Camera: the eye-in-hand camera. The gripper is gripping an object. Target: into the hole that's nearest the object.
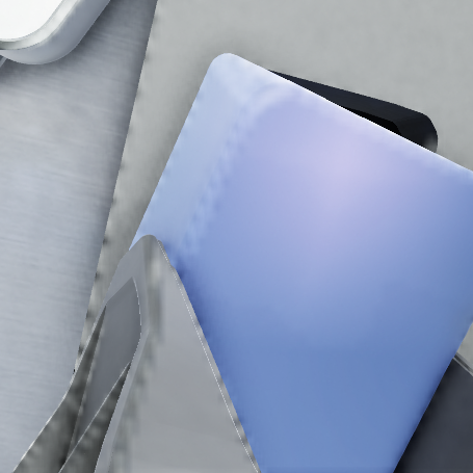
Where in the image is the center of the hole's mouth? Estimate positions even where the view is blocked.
(296, 241)
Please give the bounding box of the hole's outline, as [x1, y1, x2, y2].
[136, 52, 444, 414]
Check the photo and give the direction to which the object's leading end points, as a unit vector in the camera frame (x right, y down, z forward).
[-0.34, -0.29, 0.89]
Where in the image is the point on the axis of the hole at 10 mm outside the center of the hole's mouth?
(307, 244)
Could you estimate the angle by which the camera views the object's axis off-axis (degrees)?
28°
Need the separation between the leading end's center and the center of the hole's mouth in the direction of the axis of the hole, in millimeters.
12 mm
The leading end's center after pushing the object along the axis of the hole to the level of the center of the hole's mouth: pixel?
(250, 253)
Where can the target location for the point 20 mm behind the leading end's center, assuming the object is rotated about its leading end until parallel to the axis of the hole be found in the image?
(281, 271)
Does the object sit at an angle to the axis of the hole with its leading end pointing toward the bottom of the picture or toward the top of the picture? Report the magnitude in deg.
up, 14°
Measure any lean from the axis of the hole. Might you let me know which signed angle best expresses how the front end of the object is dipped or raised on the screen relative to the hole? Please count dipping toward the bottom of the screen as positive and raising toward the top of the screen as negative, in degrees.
-14°
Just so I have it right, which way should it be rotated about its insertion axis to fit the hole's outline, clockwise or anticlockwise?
Anticlockwise
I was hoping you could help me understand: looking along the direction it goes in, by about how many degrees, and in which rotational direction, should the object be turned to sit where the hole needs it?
9° counterclockwise
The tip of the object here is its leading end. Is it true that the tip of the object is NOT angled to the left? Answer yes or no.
no
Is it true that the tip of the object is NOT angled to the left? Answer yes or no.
no
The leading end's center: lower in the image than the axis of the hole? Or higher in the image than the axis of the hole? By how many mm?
lower, 3 mm
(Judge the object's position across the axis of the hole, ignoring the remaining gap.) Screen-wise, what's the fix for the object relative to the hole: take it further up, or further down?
Take it further up on the screen.
